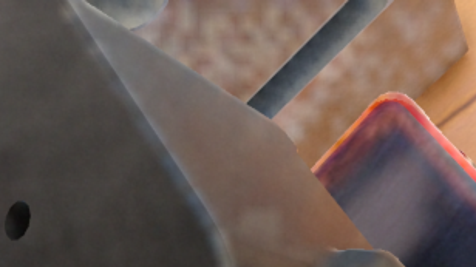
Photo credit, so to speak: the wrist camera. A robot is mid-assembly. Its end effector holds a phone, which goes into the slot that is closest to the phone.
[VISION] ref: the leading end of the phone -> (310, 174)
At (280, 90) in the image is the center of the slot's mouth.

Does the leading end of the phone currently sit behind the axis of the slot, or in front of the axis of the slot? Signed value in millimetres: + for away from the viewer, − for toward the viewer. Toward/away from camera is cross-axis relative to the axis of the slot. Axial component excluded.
16.0
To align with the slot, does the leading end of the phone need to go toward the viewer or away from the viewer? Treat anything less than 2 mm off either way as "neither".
Toward
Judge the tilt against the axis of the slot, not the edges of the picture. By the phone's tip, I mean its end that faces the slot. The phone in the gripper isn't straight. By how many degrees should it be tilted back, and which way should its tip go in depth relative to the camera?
3°, tip toward the camera
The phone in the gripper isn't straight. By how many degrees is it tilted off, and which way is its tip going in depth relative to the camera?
3°, tip away from the camera
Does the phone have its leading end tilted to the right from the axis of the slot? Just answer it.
No
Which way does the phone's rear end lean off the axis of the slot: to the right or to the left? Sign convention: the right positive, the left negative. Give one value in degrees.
3
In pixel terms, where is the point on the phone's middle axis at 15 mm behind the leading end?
(340, 207)
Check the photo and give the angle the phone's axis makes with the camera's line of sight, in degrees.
66
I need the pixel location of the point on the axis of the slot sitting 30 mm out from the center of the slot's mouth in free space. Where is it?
(342, 168)
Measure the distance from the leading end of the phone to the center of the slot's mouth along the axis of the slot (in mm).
19.3
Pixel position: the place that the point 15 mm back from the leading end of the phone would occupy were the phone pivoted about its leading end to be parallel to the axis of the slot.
(338, 209)
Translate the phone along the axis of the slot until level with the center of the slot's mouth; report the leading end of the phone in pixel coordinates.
(274, 128)
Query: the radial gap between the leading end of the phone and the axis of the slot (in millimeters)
18.2
